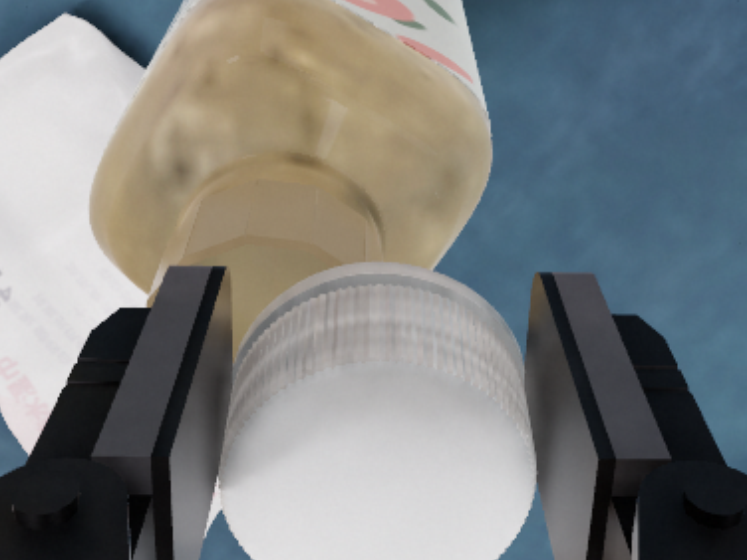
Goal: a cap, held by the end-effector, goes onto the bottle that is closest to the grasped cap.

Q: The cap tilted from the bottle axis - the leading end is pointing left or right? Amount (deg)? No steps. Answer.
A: 0.0°
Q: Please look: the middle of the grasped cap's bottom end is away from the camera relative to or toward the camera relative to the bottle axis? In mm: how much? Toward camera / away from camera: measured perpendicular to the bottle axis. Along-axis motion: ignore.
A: 2.4 mm away
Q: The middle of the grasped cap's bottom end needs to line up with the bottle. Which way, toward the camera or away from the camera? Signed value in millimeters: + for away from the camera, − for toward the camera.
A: -2.4
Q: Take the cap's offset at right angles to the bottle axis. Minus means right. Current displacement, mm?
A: -15.2 mm
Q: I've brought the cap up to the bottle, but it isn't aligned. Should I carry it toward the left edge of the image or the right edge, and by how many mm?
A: The left edge, 15.2 mm
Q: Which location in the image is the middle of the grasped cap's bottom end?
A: (378, 388)
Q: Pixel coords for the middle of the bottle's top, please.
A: (265, 341)
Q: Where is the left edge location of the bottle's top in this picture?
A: (141, 333)
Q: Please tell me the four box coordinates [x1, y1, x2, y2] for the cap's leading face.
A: [230, 260, 523, 503]
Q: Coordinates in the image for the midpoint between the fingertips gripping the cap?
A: (380, 362)
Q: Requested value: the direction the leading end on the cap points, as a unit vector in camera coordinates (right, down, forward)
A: [-0.06, -0.37, 0.93]
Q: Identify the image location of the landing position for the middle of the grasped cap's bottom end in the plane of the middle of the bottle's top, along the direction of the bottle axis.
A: (378, 362)
